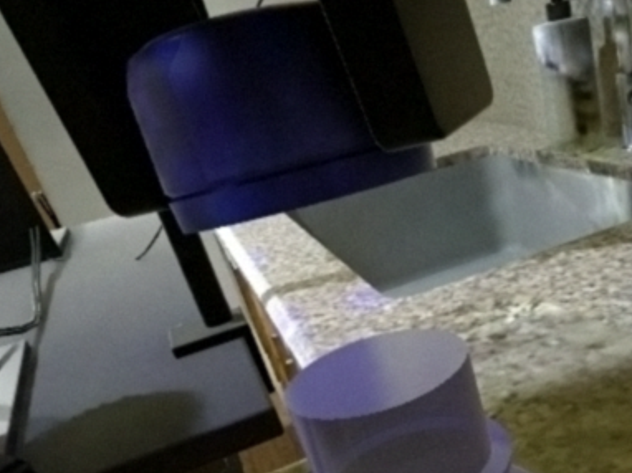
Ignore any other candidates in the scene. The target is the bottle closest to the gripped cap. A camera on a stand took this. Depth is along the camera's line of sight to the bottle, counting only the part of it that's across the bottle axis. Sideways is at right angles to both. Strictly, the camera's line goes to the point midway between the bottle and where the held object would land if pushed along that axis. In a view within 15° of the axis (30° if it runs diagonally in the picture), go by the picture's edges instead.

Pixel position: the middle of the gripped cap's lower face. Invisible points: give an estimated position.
(315, 197)
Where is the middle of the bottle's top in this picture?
(376, 368)
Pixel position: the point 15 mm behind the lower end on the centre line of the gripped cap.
(270, 68)
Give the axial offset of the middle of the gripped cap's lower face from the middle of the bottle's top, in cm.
2.5 cm
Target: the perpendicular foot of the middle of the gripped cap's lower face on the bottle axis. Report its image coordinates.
(320, 193)
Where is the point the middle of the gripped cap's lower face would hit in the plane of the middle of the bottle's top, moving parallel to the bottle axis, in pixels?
(373, 376)
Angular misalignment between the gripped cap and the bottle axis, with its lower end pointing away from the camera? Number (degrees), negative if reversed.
-8
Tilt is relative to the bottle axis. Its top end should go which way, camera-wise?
Toward the camera.
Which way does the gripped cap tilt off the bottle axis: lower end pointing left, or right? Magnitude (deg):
Right, 1°
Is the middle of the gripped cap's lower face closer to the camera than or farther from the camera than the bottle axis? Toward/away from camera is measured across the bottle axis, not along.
Closer
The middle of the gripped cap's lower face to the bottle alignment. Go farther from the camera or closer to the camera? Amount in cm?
Farther, 0.2 cm
